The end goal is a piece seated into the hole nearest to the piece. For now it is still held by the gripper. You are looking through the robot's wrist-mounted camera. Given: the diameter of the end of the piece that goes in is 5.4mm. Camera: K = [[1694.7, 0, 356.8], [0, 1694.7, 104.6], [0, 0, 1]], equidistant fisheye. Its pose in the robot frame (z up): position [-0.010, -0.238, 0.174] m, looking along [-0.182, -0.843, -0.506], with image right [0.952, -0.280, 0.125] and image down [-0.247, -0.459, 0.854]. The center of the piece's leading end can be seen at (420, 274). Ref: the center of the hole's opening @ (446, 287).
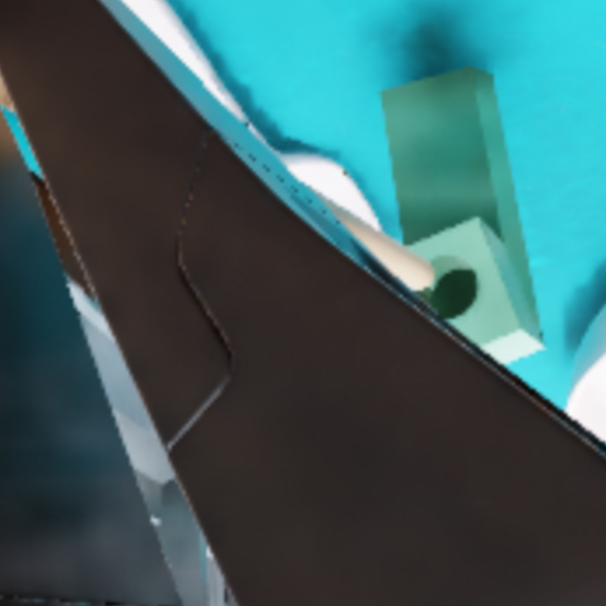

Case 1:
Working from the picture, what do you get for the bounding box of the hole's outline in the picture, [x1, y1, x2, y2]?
[414, 255, 478, 319]
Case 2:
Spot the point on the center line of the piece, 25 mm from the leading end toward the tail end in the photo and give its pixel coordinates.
(383, 255)
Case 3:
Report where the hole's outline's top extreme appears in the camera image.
(445, 254)
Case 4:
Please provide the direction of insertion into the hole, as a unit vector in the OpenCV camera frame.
[0.24, 0.24, 0.94]
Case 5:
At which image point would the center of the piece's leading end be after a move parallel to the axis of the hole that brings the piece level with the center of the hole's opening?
(435, 285)
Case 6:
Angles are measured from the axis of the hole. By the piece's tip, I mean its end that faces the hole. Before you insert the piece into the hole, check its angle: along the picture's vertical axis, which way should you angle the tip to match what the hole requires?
Down
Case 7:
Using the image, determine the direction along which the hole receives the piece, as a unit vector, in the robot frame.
[0.00, -0.97, -0.24]
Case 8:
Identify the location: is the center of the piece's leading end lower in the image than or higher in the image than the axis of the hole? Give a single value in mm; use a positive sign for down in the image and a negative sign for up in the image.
0
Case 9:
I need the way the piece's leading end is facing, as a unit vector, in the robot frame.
[0.01, -0.96, -0.27]
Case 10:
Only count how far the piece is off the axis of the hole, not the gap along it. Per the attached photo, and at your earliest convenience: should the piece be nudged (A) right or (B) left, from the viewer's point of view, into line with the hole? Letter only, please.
A
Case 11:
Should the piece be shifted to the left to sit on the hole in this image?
No
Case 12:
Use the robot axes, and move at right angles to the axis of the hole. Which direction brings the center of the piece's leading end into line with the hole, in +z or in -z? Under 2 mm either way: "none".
none
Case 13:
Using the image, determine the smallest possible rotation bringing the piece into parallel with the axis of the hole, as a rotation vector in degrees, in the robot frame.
[-2, 0, -1]
